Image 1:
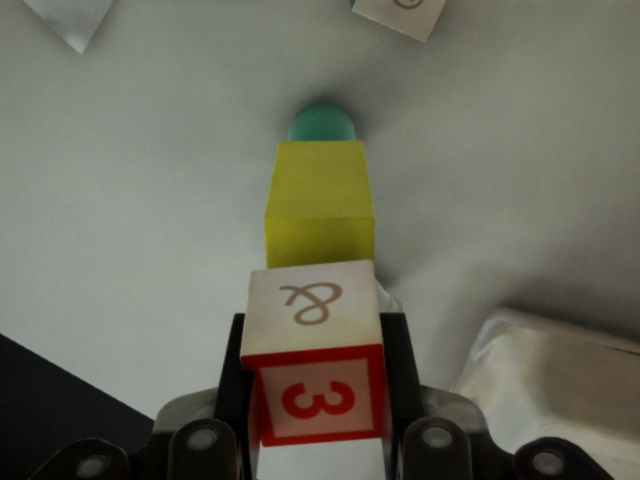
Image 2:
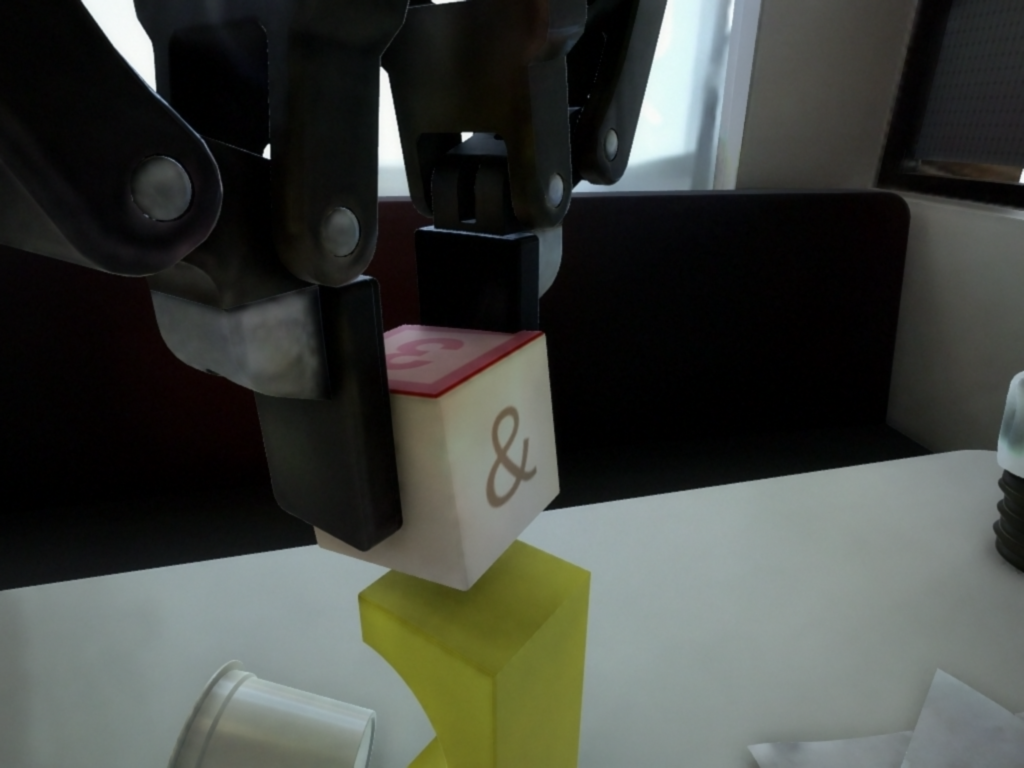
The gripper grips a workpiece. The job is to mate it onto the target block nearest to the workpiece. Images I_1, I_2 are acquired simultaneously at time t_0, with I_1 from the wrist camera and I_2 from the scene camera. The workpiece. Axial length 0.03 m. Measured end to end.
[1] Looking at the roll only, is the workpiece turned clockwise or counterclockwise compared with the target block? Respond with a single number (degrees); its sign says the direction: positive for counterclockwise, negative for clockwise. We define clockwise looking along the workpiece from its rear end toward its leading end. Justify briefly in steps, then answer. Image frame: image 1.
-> Across its leading end, its midline runs from (259, 315) to (375, 304)
Matched to the target block, that would run from (259, 311) to (375, 309)
So it's rolled about 5° counterclockwise
Answer: 5
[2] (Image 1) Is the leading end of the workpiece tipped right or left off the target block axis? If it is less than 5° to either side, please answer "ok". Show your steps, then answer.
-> Leading end at (317, 310)
30 mm back along its center line: (318, 399)
If it were straight, that would be at (316, 386)
The difference has a component of 2.6 px right
At about 4.58 px/mm, that's 2.6 / 4.58 = 0.6 mm
Its rear end leans asin(0.6 / 30) = 1° that way, so its leading end points left
Answer: ok
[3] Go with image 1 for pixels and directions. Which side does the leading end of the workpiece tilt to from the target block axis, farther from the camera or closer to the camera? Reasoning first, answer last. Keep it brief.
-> Leading end at (317, 310)
30 mm back along its center line: (318, 399)
If it were straight, that would be at (316, 386)
The difference has a component of 13.7 px farther from the camera
At about 3.58 px/mm, that's 13.7 / 3.58 = 3.8 mm
Its rear end leans asin(3.8 / 30) = 7° that way, so its leading end points closer to the camera
Answer: Closer
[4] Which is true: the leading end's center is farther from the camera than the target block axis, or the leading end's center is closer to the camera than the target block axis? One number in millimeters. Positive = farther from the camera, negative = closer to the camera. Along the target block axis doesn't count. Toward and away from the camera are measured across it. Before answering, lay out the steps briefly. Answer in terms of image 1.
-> Image 1: leading end at (317, 310), target block at (319, 266)
Image 2: leading end at (443, 520), target block at (477, 582)
Let g be the gap along the axis, d the offset away from image 1's camera, and s the offset to the right in image 1
s ≈ -0.4 mm
In image 1 it looks 11.2 mm out along the axis: 0.49 g + 0.87 d = 11.2
In image 2 it looks 10.5 mm out along the axis: 0.76 g + 0.42 d - 0.49 s = 10.5
Solving: g = 9.4 mm, d = 7.6 mm
Answer: 7.6
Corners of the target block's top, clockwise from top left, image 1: (262, 217), (375, 216), (373, 311), (268, 312)
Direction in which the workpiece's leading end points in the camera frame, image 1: [-0.01, -0.57, 0.82]
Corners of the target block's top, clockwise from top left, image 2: (354, 595), (465, 513), (593, 570), (493, 679)
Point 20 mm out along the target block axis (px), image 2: (475, 481)
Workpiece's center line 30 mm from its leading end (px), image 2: (416, 353)
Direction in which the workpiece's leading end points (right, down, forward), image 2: [0.11, 0.94, 0.33]
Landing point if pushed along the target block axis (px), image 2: (445, 563)
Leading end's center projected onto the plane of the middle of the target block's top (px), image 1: (317, 291)
